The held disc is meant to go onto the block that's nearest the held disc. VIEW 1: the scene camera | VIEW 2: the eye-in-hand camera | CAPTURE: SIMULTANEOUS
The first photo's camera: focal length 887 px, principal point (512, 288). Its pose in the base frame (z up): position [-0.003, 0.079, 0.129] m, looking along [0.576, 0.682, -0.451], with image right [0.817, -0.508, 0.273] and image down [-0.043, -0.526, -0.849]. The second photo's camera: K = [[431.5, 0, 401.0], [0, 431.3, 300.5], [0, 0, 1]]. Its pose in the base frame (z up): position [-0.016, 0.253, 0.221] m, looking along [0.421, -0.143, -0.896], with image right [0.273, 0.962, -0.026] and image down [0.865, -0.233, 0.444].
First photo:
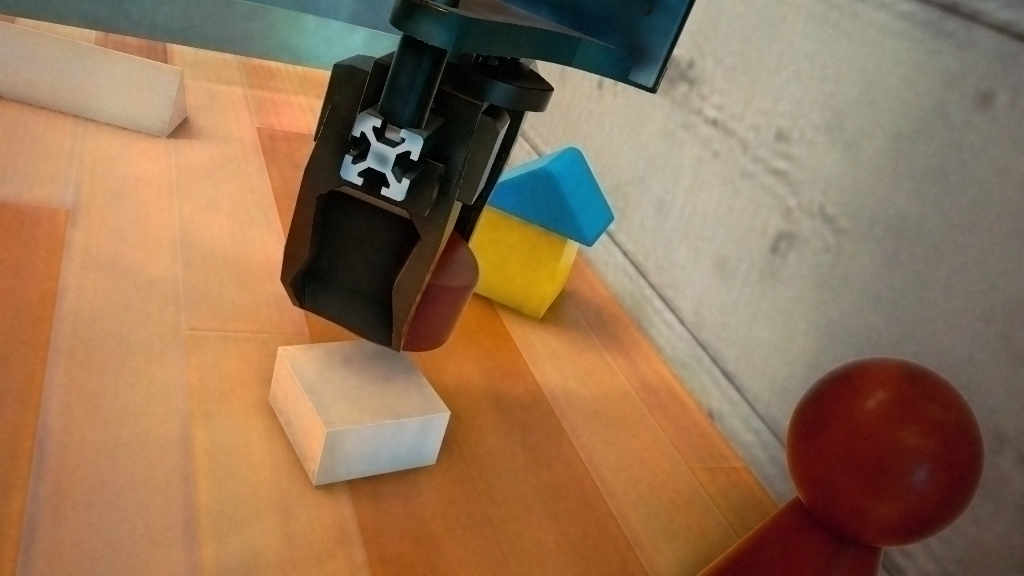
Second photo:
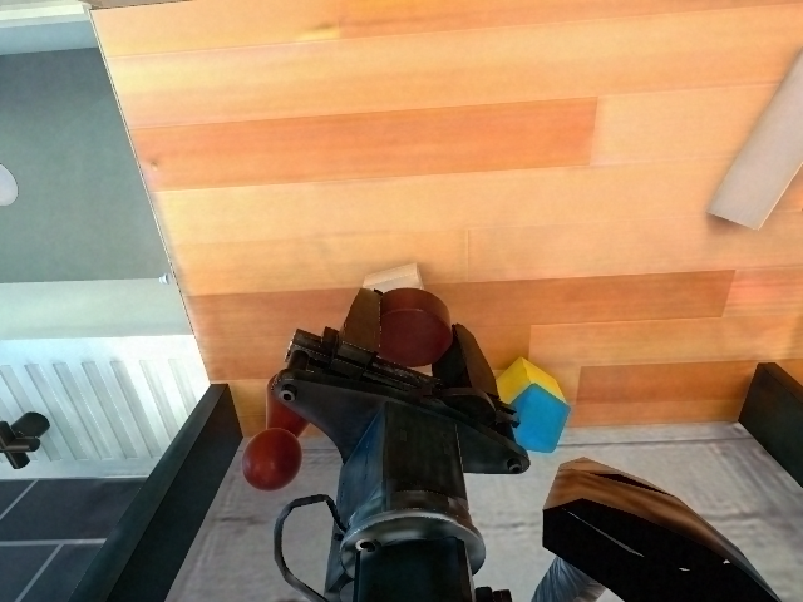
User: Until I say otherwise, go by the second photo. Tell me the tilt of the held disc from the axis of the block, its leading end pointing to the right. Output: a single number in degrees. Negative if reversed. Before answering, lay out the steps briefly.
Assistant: Leading end at (409, 317)
10 mm back along its center line: (408, 332)
If it were straight, that would be at (409, 327)
The difference has a component of 0.7 px to the left
At about 2.12 px/mm, that's 0.7 / 2.12 = 0.3 mm
Its back end leans asin(0.3 / 10) = 2° that way, so its leading end points to the right
Answer: 2
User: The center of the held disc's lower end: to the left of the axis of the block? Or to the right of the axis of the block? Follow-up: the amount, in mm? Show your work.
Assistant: Leading end at (409, 317), block at (397, 304)
Gap along the axis ≈ 18.4 mm
Pushed straight on, it lands at (409, 301)
Its miss has a component of 12.3 px to the right
Scale that way ≈ 1.88 px/mm
Offset = 12.3 / 1.88 = 6.5 mm
Answer: 6.5 mm right
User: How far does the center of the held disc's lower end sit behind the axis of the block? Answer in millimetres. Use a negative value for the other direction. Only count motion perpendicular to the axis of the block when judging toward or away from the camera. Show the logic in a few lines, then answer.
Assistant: The second photo: leading end at (409, 317), block at (397, 304)
The first photo: leading end at (368, 291), block at (364, 379)
Let g be the gap along the axis, d the offset away from the second photo's camera, and s the offset to the right in the second photo
s ≈ 6.5 mm
In the second photo it looks 6.2 mm out along the axis: 0.45 g + 0.89 d - 0.03 s = 6.2
In the first photo it looks 18.4 mm out along the axis: 0.82 g + 0.13 d + 0.56 s = 18.4
Solving: g = 18.3 mm, d = -2.1 mm
Answer: -2.1
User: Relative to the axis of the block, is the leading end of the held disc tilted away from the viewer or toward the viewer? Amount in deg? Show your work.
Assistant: Leading end at (409, 317)
10 mm back along its center line: (408, 332)
If it were straight, that would be at (409, 327)
The difference has a component of 5.0 px away from the viewer
At about 1.83 px/mm, that's 5.0 / 1.83 = 2.7 mm
Its back end leans asin(2.7 / 10) = 16° that way, so its leading end points toward the viewer
Answer: 16° toward
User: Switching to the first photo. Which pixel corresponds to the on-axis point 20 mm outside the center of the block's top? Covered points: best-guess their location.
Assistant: (383, 302)
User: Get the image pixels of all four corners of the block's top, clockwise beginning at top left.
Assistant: (276, 345), (395, 335), (452, 412), (325, 431)
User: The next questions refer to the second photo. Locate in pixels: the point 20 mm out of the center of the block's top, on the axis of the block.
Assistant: (395, 322)
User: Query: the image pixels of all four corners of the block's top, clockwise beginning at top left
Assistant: (362, 286), (417, 272), (431, 321), (378, 333)
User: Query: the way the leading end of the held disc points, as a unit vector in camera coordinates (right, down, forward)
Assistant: [0.07, -0.67, 0.74]
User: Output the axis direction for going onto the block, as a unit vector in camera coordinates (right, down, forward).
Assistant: [0.03, -0.44, 0.90]
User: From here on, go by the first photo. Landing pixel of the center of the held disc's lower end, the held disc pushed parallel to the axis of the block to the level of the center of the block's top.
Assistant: (351, 360)
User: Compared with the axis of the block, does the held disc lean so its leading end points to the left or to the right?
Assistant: left
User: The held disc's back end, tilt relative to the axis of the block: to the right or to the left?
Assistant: right
